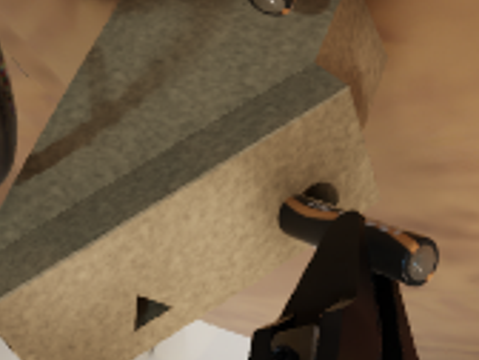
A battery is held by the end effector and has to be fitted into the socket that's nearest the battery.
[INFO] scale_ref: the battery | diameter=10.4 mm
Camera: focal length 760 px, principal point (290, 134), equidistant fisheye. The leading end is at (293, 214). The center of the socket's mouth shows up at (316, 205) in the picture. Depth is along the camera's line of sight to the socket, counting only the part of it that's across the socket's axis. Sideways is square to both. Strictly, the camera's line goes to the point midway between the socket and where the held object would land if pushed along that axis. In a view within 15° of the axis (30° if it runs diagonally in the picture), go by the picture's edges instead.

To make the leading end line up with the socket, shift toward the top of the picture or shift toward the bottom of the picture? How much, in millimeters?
Up, 6 mm
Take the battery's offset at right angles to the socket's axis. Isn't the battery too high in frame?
No
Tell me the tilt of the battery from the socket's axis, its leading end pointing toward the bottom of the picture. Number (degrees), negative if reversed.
15
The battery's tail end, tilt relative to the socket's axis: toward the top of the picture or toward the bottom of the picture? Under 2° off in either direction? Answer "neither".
Up
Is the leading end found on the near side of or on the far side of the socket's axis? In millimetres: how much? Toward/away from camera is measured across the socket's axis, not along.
Near side, 6 mm
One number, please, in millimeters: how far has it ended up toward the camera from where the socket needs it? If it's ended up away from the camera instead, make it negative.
+6 mm
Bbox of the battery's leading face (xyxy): [275, 193, 310, 235]
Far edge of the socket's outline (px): (329, 217)
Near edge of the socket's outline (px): (303, 191)
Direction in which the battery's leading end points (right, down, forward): [-0.58, -0.14, 0.80]
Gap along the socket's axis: 3 mm
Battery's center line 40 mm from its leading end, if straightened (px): (390, 312)
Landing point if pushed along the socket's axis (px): (287, 208)
